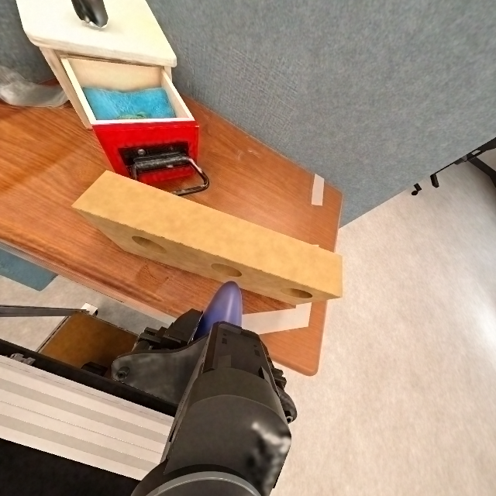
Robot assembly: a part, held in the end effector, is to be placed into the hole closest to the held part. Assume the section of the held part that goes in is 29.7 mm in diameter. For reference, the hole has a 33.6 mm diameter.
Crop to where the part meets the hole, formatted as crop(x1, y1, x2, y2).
crop(200, 260, 300, 360)
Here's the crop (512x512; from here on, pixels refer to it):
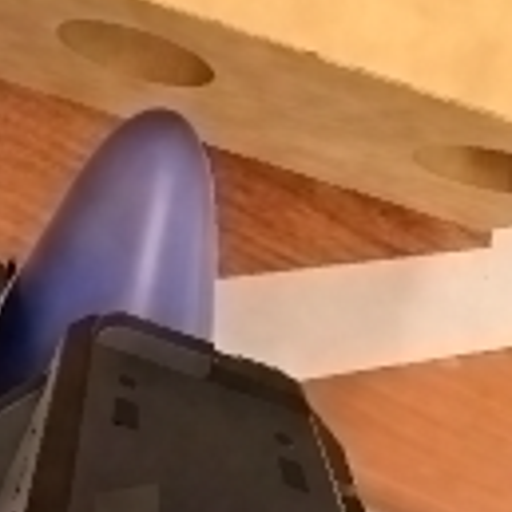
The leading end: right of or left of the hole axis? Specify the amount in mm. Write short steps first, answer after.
Leading end at (169, 109), hole at (135, 55)
Gap along the axis ≈ 9.2 mm
Pushed straight in, it lands at (182, 67)
Its miss has a component of 48.6 px right
Scale that way ≈ 4.93 px/mm
Offset = 48.6 / 4.93 = 9.9 mm
Answer: 9.9 mm right
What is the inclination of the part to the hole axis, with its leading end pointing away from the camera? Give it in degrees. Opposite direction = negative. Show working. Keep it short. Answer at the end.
If it were straight, the part would be seen about 76° from end-on
It's seen about 75° from end-on
Its back end leans 76 - 75 = 1° toward the camera, so its leading end points away from the camera
Answer: 1
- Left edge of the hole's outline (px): (55, 30)
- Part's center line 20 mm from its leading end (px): (139, 211)
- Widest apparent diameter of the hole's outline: 166 px
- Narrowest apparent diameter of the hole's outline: 47 px
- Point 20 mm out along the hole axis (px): (102, 150)
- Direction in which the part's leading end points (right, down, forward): [0.23, -0.85, 0.47]
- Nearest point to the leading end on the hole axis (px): (120, 97)
